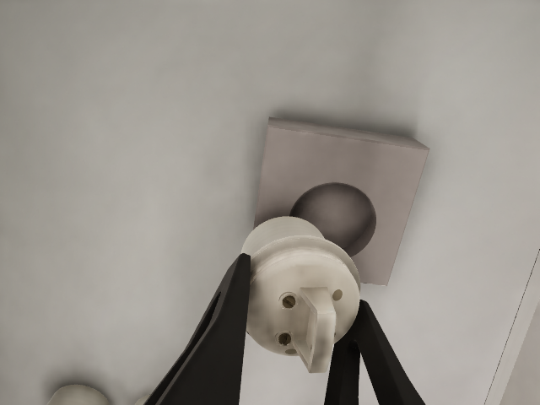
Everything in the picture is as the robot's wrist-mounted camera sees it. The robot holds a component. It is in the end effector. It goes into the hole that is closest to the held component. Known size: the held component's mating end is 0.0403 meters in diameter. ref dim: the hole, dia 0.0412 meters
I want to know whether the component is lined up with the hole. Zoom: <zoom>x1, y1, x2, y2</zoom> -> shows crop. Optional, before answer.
<zoom>150, 125, 430, 405</zoom>
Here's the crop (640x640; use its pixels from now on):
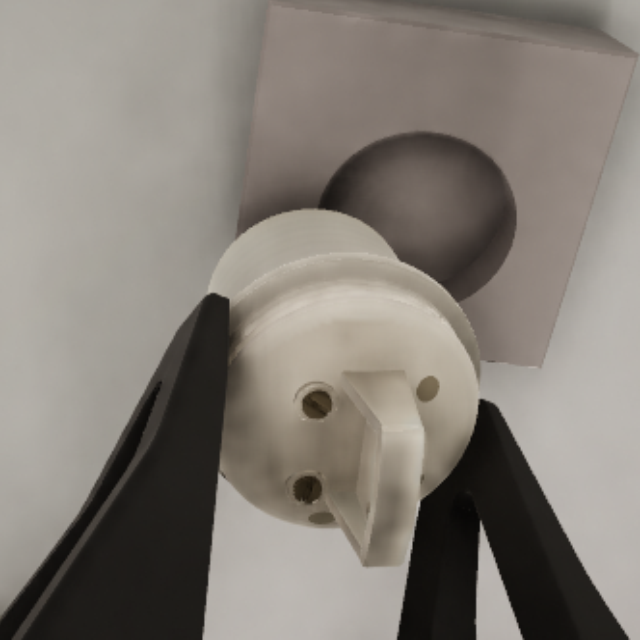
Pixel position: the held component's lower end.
[305, 299]
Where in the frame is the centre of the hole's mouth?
[415, 226]
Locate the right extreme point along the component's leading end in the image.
[401, 278]
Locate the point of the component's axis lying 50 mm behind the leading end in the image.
[362, 461]
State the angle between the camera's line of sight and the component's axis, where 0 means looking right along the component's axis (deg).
30 degrees
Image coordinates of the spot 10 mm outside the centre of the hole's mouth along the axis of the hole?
[422, 248]
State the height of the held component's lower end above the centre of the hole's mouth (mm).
9.5 mm
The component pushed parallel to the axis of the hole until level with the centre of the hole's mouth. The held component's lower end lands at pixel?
[305, 276]
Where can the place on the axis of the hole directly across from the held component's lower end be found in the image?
[422, 247]
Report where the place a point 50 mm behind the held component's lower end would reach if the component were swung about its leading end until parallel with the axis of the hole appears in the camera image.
[308, 473]
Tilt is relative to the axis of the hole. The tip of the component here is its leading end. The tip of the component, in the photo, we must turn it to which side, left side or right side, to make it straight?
right
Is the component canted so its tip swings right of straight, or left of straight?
Left
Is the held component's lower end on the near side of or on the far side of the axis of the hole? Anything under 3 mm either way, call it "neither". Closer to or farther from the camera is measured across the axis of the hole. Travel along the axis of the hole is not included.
far side
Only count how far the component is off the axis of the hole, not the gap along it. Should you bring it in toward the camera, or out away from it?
In toward the camera
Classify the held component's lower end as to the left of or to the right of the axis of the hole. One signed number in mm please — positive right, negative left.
-24.3
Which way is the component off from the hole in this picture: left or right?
left
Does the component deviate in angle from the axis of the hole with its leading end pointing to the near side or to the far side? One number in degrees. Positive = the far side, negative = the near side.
1
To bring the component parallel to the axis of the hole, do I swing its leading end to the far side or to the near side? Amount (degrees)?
near side, 1 degree
